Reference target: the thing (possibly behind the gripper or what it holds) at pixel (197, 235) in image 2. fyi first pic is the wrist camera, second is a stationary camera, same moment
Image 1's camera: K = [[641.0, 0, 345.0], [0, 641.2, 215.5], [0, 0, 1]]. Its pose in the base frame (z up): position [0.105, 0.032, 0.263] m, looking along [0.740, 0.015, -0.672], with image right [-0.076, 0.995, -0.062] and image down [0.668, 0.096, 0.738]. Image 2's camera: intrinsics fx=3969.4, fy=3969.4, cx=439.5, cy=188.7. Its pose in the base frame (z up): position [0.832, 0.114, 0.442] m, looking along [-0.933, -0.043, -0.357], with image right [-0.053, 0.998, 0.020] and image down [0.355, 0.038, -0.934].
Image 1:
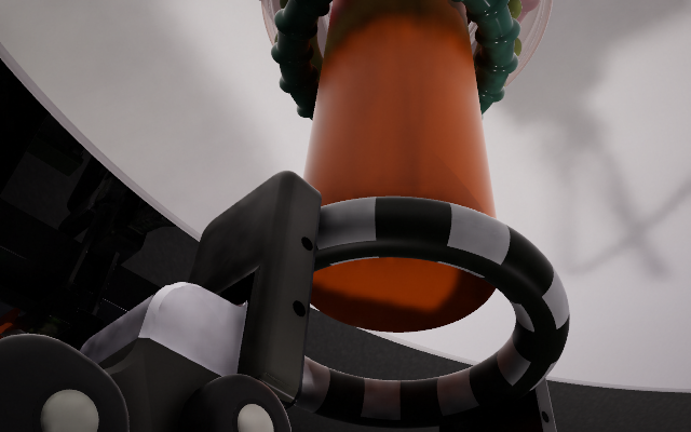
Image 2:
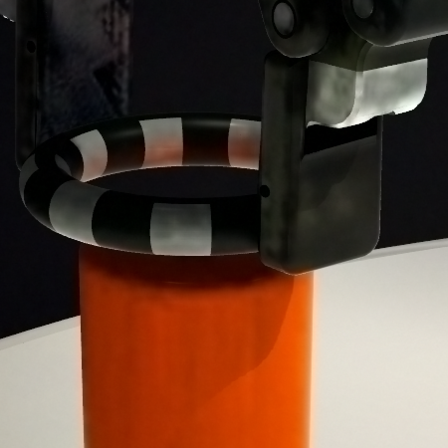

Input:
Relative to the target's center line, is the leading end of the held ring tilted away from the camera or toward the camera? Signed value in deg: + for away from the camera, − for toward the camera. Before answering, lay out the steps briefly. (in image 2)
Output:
If it were straight, the held ring would be seen about 69° from end-on
It's seen about 73° from end-on
Its tail end leans 73 - 69 = 4° away from the camera, so its leading end points toward the camera
So: -4
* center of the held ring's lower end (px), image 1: (393, 307)
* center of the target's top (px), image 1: (394, 282)
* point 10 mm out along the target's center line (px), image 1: (394, 327)
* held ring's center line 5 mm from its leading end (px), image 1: (393, 330)
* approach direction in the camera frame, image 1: [0.06, -0.74, 0.67]
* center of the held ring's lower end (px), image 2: (196, 208)
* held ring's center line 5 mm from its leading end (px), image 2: (196, 180)
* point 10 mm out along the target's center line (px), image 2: (197, 180)
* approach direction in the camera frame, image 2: [-0.02, 0.93, 0.36]
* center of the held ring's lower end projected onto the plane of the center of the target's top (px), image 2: (196, 236)
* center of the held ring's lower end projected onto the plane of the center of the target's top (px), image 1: (393, 284)
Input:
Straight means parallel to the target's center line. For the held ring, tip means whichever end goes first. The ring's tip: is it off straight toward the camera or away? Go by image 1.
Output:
Away, by 4°.
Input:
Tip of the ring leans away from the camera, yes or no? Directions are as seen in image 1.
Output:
Yes
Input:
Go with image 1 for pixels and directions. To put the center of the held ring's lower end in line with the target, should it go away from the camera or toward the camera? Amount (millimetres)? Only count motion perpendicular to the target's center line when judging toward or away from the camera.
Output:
0.7 mm toward
